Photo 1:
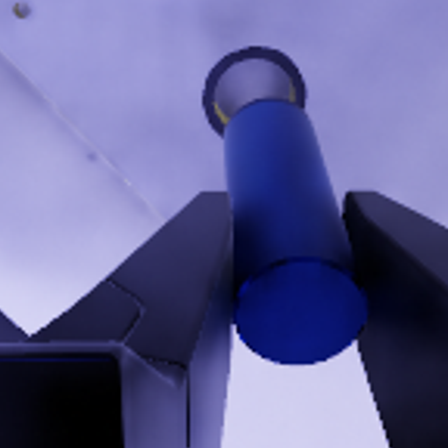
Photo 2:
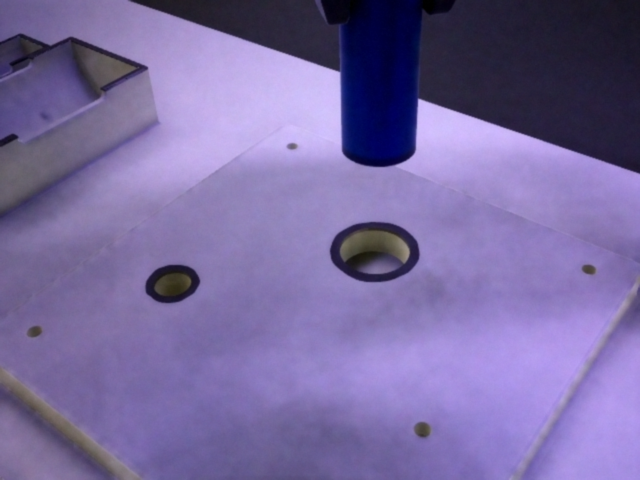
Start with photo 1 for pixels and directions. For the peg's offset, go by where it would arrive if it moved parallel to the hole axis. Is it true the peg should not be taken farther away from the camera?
No

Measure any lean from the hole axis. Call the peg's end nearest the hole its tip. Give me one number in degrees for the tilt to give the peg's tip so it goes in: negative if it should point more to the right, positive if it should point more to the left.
+3°

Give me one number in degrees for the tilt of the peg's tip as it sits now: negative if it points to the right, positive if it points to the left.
-3°

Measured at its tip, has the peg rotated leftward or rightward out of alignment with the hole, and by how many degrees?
Rightward, 3°

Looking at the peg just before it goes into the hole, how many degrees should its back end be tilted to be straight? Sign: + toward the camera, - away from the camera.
+5°
